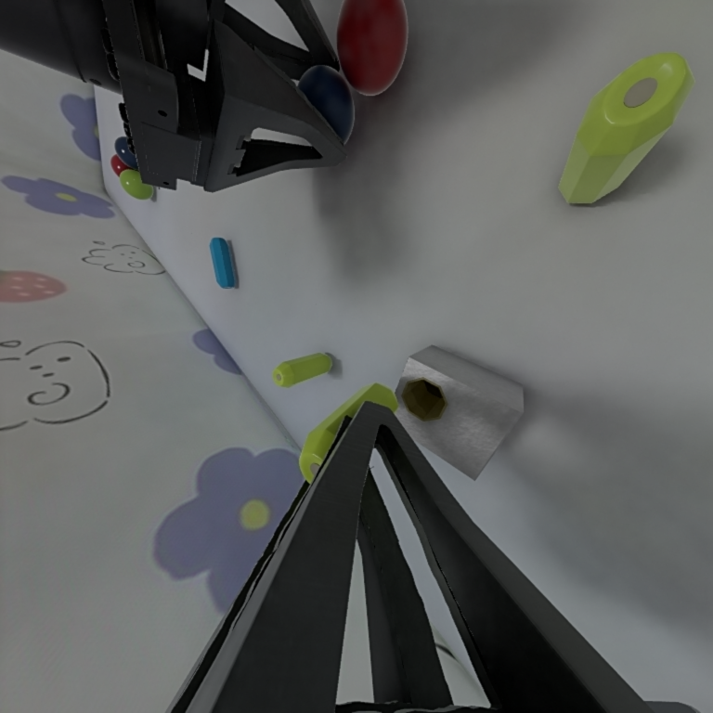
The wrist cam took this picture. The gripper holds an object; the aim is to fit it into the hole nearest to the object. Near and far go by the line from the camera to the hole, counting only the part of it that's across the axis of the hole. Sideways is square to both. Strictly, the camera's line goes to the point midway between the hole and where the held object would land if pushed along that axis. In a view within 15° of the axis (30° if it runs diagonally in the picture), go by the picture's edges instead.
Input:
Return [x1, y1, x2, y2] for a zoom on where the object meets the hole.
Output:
[220, 210, 480, 470]
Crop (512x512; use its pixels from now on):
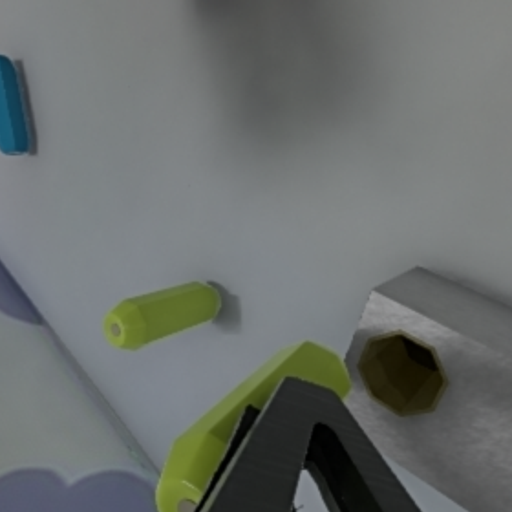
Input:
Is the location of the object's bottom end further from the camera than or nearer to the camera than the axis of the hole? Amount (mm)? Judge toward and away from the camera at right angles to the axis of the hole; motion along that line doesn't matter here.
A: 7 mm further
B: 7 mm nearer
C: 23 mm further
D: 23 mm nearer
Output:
A
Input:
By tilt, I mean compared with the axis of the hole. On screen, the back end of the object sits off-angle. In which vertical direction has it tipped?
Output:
Down
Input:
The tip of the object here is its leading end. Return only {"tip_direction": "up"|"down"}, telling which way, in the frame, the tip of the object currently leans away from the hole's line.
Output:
{"tip_direction": "up"}
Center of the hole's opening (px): (400, 374)
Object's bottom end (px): (321, 367)
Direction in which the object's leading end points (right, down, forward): [0.48, -0.28, 0.83]
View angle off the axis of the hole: 29.1°
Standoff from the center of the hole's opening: 16 mm
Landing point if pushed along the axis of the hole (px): (348, 348)
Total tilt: 7.6°
